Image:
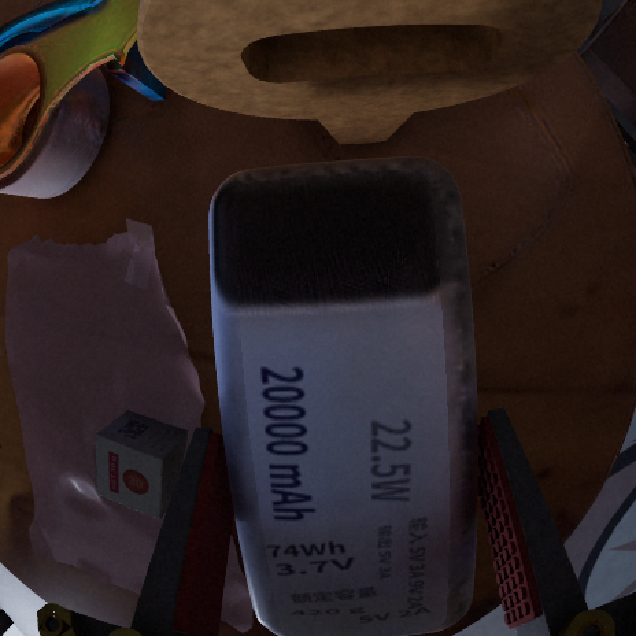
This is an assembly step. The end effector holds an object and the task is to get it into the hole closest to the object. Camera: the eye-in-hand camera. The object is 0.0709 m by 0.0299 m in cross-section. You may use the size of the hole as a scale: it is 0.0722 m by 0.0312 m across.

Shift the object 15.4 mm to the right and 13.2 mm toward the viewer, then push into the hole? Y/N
No. Tilt the object's back end 8 degrees away from the viewer, pivoting on its leading end. Then make that move, and guide it straight in.
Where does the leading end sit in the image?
(332, 169)
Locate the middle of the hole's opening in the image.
(374, 53)
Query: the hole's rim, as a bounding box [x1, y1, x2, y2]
[242, 24, 502, 82]
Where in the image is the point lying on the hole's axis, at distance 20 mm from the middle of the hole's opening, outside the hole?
(382, 120)
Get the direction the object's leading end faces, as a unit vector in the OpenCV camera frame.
[-0.07, -0.99, 0.14]
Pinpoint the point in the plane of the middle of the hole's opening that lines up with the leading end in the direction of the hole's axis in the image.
(324, 76)
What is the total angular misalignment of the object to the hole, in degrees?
8
